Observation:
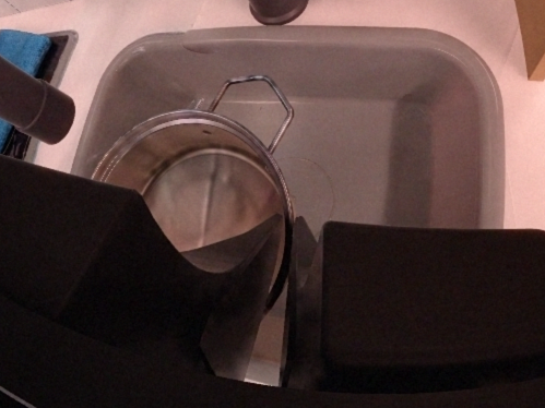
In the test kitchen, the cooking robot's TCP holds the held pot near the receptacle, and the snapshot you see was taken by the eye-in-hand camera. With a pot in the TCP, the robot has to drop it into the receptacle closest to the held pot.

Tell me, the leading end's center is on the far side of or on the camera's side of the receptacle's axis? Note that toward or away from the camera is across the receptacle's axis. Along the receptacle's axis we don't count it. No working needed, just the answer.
far side

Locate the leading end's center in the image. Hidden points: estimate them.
(205, 236)

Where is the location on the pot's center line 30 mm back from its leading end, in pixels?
(169, 229)

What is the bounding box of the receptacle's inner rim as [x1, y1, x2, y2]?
[53, 39, 478, 393]

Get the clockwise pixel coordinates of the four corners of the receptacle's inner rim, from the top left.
(120, 43), (478, 39), (455, 393), (53, 278)

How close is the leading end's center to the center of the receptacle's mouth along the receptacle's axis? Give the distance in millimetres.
8.4 mm

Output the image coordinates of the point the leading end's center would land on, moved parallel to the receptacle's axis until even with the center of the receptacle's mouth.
(214, 238)
